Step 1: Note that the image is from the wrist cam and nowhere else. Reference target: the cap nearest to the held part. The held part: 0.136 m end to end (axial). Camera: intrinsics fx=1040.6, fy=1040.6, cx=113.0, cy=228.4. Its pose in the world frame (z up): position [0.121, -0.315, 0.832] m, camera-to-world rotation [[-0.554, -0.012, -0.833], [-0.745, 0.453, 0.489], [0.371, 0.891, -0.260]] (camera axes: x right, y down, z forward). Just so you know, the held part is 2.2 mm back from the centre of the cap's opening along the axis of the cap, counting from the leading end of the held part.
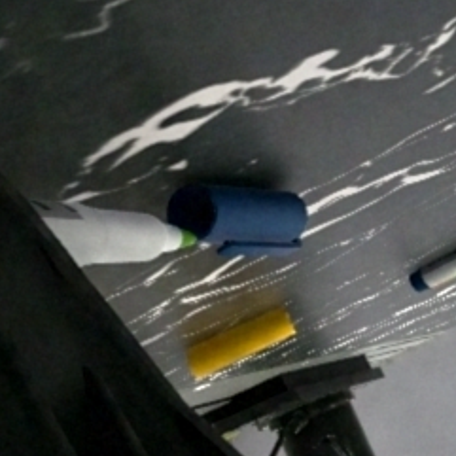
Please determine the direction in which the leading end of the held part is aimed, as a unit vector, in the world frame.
[-1.00, 0.00, 0.01]
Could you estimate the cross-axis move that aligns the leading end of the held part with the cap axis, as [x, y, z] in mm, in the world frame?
[0.0, -0.5, -5.0]
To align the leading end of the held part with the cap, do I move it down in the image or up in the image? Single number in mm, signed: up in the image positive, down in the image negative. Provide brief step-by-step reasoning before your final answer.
Leading end at (193, 238), cap at (191, 213)
Gap along the axis ≈ 2.2 mm
Pushed straight in, it lands at (199, 238)
Its miss has a component of 25.4 px down in the image
Scale that way ≈ 5.47 px/mm
Offset = 25.4 / 5.47 = 4.6 mm
Final answer: 4.6
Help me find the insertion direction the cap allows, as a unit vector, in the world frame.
[-1.00, 0.00, 0.00]
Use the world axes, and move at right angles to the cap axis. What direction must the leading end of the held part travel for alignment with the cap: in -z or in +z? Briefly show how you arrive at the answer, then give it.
Move down in the image ≈ -4.7 mm, along [0.00, 0.48, 0.88]
Move away from the camera ≈ 2.0 mm, along [0.00, 0.88, -0.48]
z: -4.7 × 0.88 + 2.0 × -0.48 = -5.1 mm
Final answer: -z
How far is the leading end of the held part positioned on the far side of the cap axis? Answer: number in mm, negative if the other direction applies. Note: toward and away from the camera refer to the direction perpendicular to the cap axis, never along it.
-2.0
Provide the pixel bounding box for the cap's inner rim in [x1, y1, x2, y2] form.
[169, 187, 213, 238]
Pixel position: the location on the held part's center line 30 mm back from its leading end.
(99, 236)
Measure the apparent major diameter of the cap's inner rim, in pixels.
51 px
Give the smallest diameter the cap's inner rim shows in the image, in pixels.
44 px
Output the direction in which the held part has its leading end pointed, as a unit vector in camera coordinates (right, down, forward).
[0.55, 0.02, 0.83]
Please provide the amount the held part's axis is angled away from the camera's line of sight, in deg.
29°
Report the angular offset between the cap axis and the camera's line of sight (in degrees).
30°
